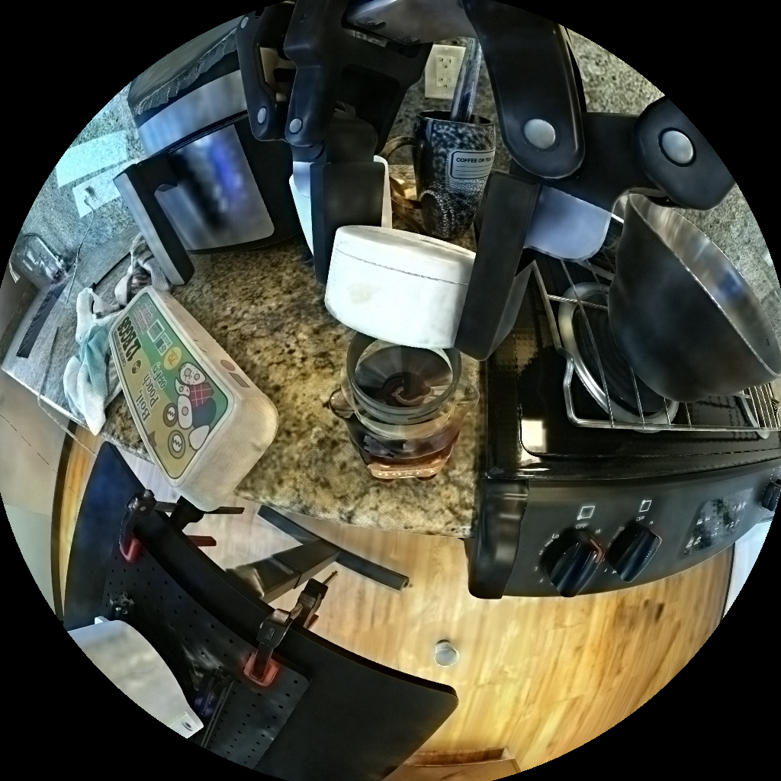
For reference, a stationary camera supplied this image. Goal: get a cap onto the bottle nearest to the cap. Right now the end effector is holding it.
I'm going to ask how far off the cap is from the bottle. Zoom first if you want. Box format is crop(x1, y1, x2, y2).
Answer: crop(310, 250, 550, 490)
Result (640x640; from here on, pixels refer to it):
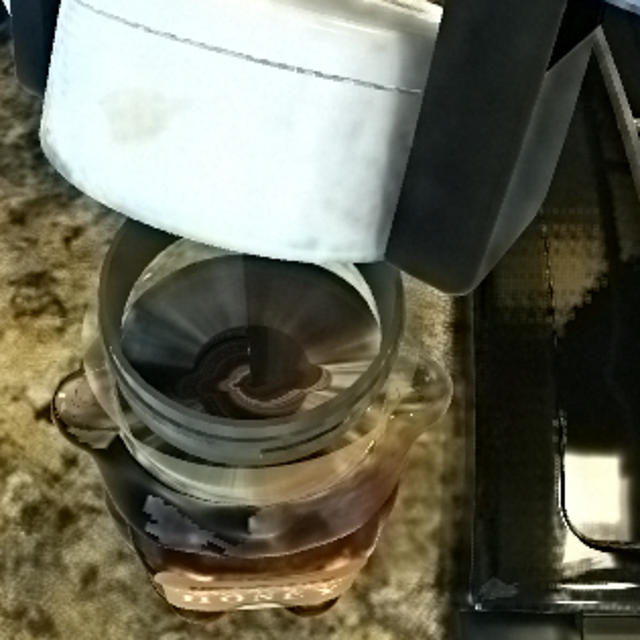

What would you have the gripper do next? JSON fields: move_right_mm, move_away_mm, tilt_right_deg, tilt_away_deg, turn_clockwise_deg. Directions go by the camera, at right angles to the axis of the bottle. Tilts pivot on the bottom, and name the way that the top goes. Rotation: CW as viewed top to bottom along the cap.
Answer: {"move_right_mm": 0.3, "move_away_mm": -8.0, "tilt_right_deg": -14, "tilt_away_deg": -28, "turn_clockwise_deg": 0}
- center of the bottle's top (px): (250, 282)
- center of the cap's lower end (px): (245, 157)
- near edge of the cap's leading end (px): (279, 261)
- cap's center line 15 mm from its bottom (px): (280, 14)
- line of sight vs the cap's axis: 69 degrees
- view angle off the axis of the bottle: 31 degrees
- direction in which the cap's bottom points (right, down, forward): [-0.20, 0.77, 0.61]
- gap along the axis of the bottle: 11 mm
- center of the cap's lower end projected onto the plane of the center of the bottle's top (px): (246, 221)
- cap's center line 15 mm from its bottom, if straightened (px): (242, 44)
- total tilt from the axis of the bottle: 31 degrees
